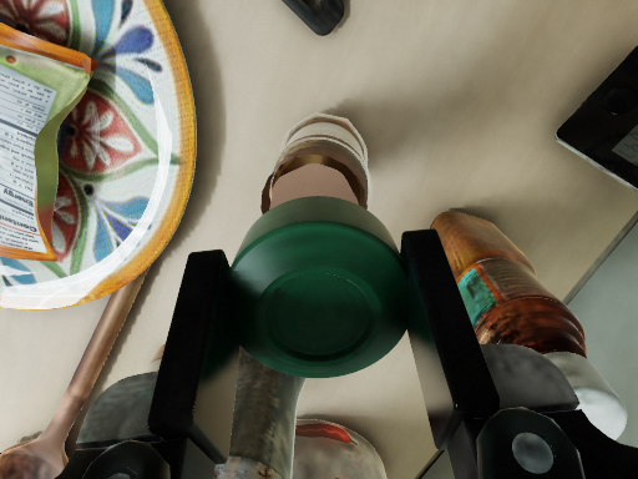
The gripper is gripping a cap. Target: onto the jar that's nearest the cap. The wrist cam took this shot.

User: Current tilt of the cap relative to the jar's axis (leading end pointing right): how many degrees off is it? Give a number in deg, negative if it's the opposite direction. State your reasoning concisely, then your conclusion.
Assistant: Leading end at (318, 270)
10 mm back along its center line: (318, 293)
If it were straight, that would be at (316, 290)
The difference has a component of 2.9 px right
At about 4.39 px/mm, that's 2.9 / 4.39 = 0.7 mm
Its back end leans asin(0.7 / 10) = 4° that way, so its leading end points left
So: -4
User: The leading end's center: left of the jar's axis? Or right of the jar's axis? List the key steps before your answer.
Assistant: Leading end at (318, 270), jar at (312, 208)
Gap along the axis ≈ 35.7 mm
Pushed straight on, it lands at (323, 222)
Its miss has a component of 13.0 px right
Scale that way ≈ 3.0 px/mm
Offset = 13.0 / 3.0 = 4.3 mm
So: Right
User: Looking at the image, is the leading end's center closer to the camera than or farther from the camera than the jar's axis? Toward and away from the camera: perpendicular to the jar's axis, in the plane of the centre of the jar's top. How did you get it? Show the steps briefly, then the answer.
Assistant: Leading end at (318, 270), jar at (312, 208)
Gap along the axis ≈ 35.7 mm
Pushed straight on, it lands at (323, 222)
Its miss has a component of 12.1 px farther from the camera
Scale that way ≈ 2.84 px/mm
Offset = 12.1 / 2.84 = 4.3 mm
So: Farther
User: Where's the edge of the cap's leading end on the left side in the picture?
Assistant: (237, 260)
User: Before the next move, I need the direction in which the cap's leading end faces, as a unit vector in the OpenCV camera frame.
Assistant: [0.00, -0.46, 0.89]
